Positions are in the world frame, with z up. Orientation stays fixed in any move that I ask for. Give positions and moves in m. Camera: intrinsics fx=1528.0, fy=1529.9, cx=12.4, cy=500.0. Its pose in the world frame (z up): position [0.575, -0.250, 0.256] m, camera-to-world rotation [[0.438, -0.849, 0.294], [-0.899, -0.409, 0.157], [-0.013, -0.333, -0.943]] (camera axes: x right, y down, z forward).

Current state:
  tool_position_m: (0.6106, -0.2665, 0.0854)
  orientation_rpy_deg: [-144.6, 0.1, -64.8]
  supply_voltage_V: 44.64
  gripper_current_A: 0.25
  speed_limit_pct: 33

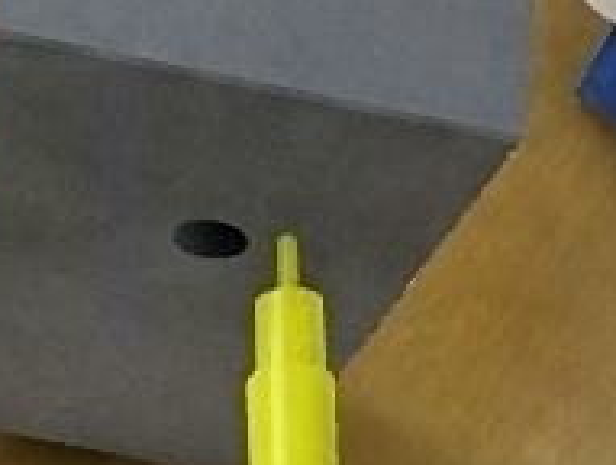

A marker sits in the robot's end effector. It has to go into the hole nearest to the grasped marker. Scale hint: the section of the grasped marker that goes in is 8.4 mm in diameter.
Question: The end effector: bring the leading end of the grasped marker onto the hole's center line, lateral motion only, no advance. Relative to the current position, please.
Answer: (-0.0026, 0.0086, -0.0160)
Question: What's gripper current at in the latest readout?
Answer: 0.25 A
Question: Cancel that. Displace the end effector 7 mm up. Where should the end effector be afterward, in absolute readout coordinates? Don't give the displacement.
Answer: (0.6106, -0.2665, 0.0924)
